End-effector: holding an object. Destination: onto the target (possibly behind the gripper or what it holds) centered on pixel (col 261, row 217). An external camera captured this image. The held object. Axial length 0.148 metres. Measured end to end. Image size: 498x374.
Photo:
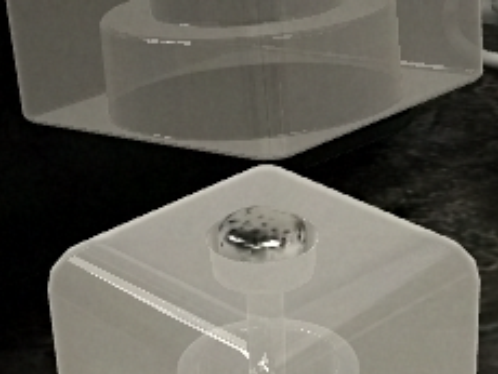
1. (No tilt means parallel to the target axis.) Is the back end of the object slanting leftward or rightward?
It slants leftward.
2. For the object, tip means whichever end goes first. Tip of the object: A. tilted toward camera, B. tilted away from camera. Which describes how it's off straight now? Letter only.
A
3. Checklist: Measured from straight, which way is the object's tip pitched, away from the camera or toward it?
The tip is pitched 9° toward the camera.
